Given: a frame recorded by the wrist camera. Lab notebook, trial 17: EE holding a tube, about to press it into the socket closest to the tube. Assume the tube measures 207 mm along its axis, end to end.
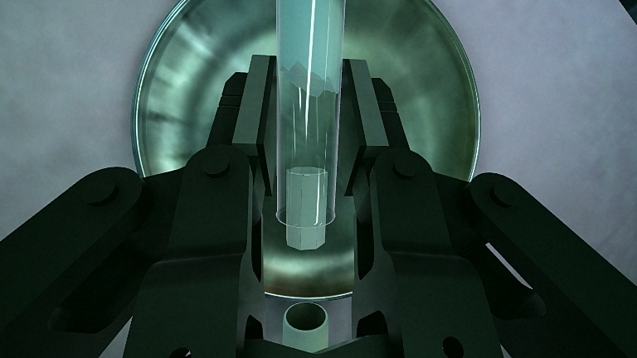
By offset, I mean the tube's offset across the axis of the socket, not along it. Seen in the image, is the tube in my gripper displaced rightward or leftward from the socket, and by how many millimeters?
Leftward, 1 mm

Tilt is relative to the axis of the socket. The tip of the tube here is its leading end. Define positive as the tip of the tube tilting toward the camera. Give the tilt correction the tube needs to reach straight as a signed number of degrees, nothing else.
4

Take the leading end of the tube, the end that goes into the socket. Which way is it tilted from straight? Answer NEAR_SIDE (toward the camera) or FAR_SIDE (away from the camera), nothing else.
FAR_SIDE

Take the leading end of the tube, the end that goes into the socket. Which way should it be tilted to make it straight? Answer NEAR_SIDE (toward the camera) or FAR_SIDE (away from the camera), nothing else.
NEAR_SIDE

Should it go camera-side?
No.
